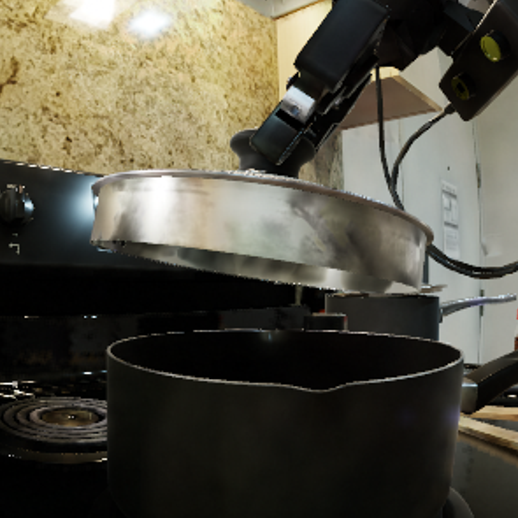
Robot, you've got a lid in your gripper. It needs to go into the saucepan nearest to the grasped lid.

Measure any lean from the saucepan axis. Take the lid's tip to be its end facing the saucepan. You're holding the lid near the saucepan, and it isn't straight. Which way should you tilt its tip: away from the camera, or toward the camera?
away
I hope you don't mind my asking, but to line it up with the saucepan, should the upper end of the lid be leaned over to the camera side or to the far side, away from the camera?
Camera side
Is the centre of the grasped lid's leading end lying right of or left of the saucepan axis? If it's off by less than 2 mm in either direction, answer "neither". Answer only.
Left
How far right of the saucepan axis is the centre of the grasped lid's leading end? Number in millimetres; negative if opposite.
-20.0
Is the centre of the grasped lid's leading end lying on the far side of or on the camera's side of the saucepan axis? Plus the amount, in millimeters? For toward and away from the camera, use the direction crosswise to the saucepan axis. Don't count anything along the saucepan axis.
Unclear from this view: probably between 4.0 mm to the camera's side and 26.0 mm to the far side. A closer look or another angle would help.
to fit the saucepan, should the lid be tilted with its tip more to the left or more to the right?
right
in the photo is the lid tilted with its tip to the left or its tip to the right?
left
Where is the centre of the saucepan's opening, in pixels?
(286, 349)
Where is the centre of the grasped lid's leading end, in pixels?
(254, 271)
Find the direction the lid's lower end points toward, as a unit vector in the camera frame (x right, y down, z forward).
[-0.16, 0.98, -0.10]
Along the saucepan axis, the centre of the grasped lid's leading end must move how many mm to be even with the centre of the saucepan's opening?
45.7 mm
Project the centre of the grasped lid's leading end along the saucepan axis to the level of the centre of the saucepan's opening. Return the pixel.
(253, 347)
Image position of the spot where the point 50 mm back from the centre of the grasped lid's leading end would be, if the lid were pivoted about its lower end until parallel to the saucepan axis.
(255, 189)
